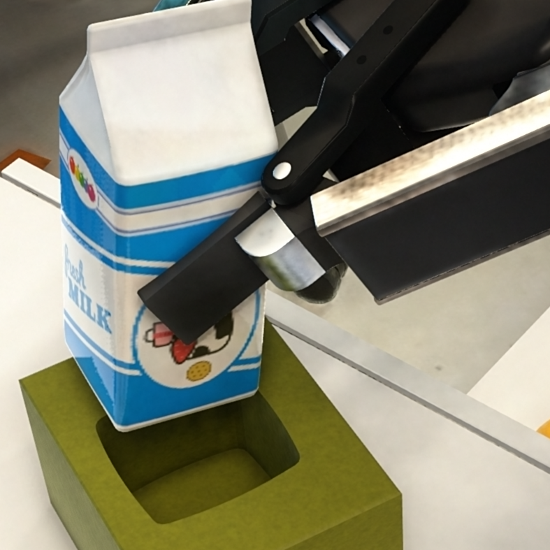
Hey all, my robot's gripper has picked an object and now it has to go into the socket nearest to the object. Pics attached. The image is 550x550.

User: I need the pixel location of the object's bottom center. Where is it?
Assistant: (160, 370)

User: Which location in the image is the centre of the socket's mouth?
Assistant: (196, 441)

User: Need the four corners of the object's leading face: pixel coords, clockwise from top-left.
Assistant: (62, 344), (198, 307), (260, 396), (119, 438)

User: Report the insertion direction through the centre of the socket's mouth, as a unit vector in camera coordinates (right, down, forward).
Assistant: [0.08, 0.68, 0.73]

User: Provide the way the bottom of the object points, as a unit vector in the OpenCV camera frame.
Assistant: [-0.06, 0.75, 0.66]

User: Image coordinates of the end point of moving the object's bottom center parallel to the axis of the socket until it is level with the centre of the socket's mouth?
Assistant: (162, 381)

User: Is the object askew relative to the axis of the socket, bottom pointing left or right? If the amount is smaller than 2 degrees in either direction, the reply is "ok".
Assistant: Left

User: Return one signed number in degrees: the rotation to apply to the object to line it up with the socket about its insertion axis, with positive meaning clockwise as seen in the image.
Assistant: -2

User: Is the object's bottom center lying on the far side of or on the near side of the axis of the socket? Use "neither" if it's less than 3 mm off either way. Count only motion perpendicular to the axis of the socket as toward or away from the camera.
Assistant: Far side

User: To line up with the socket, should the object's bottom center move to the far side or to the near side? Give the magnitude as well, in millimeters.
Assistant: Near side, 22 mm

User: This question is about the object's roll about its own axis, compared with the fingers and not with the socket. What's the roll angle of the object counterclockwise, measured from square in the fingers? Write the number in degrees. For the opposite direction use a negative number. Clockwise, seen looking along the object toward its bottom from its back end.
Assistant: 0

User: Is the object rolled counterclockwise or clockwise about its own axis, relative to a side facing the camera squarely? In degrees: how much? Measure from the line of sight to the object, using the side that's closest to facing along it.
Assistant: Counterclockwise, 25 degrees

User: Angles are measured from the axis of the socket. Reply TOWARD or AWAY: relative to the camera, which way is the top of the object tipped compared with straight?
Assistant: AWAY

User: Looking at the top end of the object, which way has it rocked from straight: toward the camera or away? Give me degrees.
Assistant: Away from the camera, 4°

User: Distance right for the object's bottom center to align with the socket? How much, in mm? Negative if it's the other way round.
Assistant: 6
